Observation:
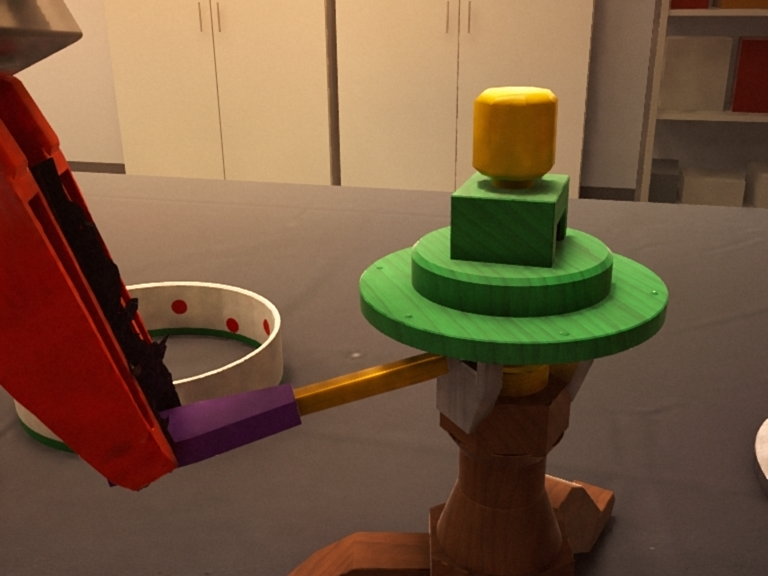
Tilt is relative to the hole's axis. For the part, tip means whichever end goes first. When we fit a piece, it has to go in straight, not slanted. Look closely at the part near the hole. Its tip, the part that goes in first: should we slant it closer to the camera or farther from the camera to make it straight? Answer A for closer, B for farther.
B
